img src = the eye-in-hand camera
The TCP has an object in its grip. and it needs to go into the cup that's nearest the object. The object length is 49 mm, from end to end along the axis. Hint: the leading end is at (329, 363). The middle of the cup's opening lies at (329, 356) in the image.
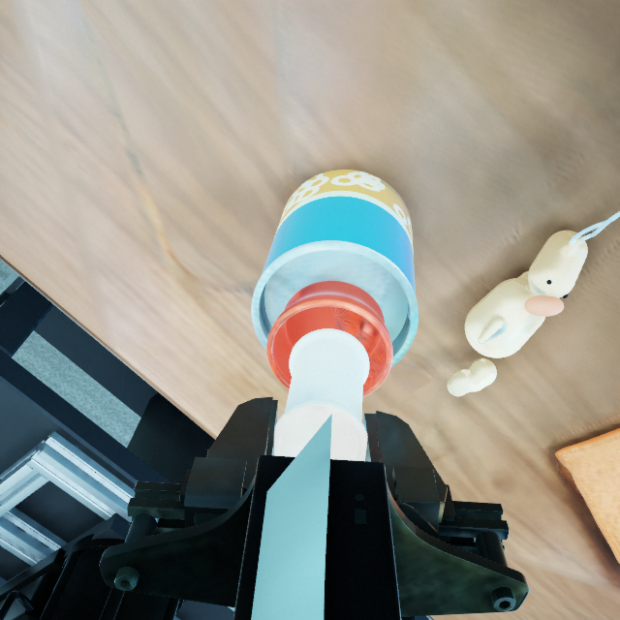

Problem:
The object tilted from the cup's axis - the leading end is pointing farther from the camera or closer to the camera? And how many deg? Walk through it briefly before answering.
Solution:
If it were straight, the object would be seen about 37° from end-on
It's seen about 30° from end-on
Its back end leans 37 - 30 = 7° closer to the camera, so its leading end points farther from the camera
Final answer: farther, 7 degrees

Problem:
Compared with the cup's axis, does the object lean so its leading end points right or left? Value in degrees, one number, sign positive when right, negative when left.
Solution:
-1
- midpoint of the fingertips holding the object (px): (320, 422)
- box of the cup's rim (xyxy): [272, 307, 387, 400]
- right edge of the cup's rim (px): (386, 364)
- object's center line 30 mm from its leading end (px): (324, 410)
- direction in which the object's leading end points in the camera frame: [0.08, -0.43, 0.90]
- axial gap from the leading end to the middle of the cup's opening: 4.9 mm
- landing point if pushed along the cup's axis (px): (330, 355)
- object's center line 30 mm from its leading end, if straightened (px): (321, 418)
